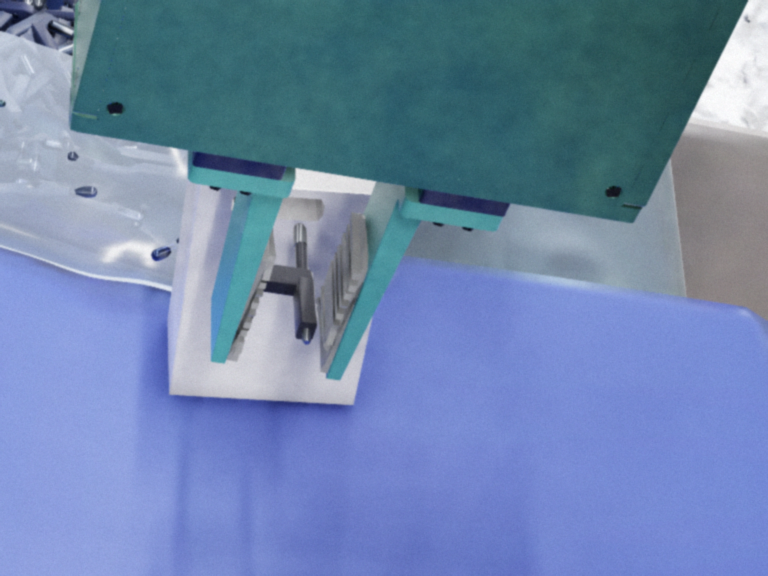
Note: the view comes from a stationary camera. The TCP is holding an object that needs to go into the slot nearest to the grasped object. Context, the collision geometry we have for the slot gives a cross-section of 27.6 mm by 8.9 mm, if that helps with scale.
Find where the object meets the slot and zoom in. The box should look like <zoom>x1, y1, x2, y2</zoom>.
<zoom>170, 170, 380, 380</zoom>
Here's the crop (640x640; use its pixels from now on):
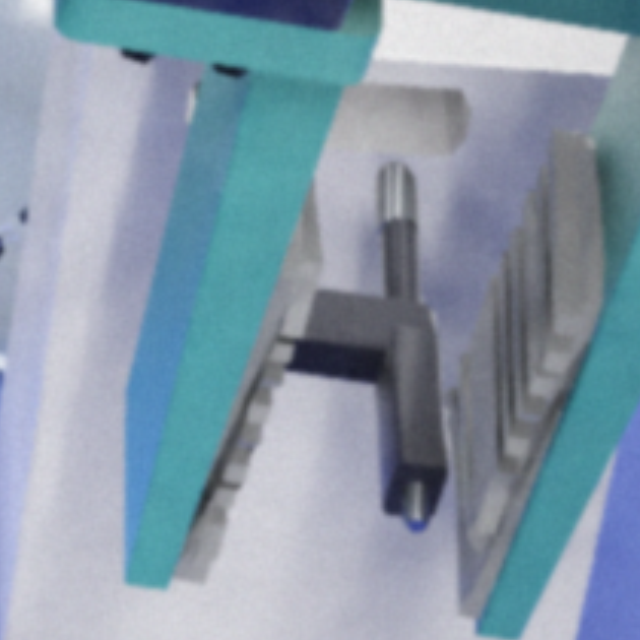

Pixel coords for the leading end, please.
[301, 155]

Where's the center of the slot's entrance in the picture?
[329, 114]

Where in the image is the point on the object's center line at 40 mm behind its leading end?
[316, 442]

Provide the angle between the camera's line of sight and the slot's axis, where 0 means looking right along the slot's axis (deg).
42°

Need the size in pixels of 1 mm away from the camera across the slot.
7.6

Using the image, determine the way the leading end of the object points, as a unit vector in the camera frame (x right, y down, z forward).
[-0.07, -0.69, 0.72]

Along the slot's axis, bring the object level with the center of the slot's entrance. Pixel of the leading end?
[299, 136]

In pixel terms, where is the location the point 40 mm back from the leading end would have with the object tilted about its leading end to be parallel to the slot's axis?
[319, 440]

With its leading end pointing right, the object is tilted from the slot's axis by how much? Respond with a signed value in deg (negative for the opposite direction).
0

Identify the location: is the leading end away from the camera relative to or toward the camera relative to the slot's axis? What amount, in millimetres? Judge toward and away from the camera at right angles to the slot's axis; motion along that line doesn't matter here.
Away, 2.6 mm

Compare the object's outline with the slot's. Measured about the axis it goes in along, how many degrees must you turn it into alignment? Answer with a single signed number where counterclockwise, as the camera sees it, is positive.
+6 degrees

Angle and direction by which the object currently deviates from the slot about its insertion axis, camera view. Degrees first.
6° clockwise

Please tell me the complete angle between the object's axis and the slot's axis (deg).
1°
